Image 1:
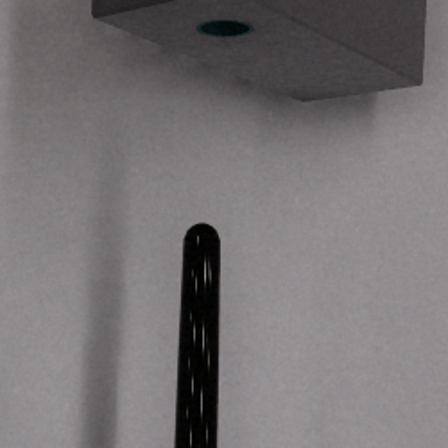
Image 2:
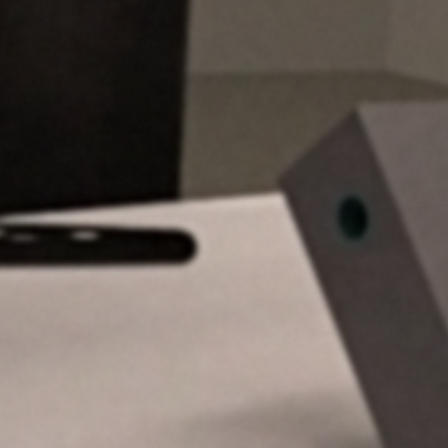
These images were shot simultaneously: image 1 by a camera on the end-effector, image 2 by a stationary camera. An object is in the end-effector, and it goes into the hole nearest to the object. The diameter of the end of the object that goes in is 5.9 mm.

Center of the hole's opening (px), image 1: (224, 28)
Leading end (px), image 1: (202, 223)
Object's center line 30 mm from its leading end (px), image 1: (196, 424)
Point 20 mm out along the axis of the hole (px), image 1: (220, 168)
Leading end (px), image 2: (194, 247)
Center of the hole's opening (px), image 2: (352, 218)
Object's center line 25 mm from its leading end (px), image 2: (40, 245)
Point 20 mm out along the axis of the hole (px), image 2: (248, 229)
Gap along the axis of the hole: 28 mm
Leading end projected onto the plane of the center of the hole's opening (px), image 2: (341, 231)
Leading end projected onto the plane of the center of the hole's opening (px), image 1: (208, 33)
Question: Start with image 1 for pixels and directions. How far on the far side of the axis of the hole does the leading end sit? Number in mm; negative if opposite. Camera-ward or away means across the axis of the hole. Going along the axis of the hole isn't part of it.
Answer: 2
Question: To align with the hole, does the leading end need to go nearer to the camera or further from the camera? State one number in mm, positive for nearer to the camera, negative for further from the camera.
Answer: 2
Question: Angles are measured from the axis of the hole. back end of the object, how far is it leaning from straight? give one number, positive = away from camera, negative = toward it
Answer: -6°
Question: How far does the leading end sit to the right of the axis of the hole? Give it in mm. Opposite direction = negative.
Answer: -2
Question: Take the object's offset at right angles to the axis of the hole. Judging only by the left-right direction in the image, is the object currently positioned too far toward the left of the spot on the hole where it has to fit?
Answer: Yes
